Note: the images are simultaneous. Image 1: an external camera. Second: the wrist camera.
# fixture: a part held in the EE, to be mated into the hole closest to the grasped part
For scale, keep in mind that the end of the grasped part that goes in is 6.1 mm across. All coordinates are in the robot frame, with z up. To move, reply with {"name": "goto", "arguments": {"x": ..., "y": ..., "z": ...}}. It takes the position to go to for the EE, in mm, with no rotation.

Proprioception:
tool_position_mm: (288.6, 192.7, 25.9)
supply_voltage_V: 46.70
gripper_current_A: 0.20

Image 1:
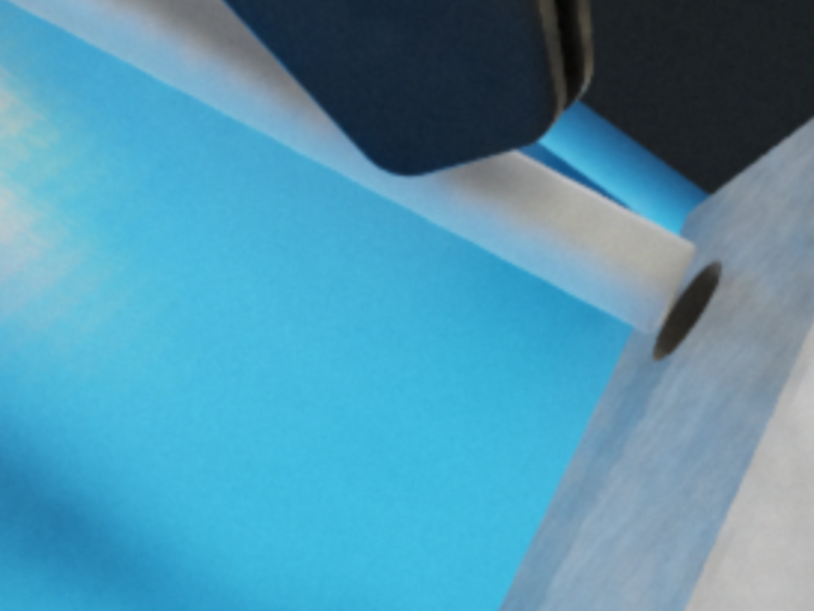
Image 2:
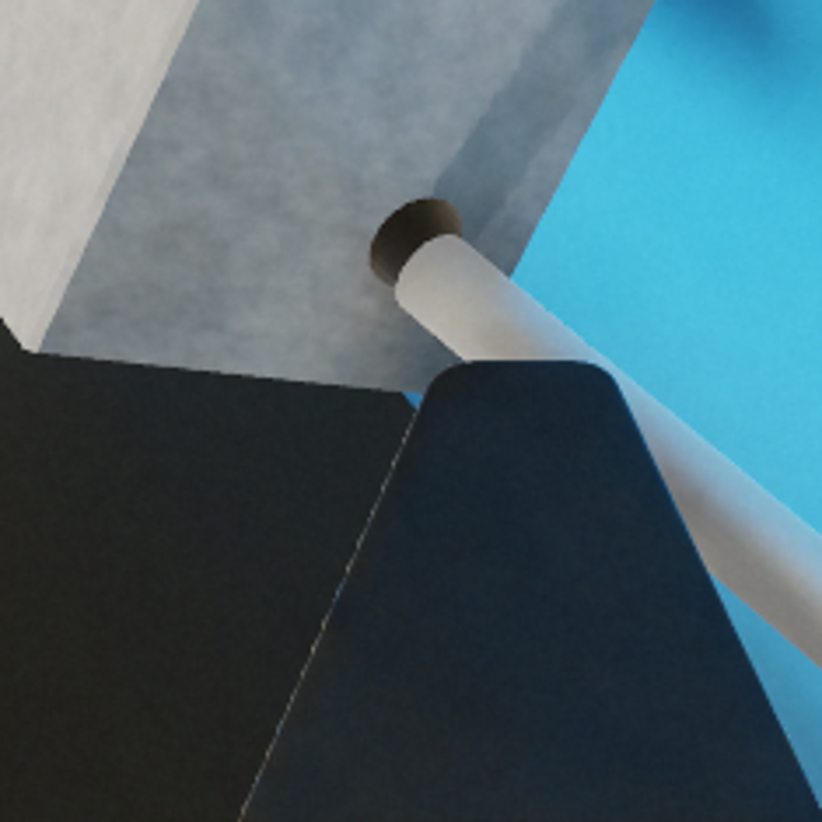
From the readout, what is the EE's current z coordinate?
25.9
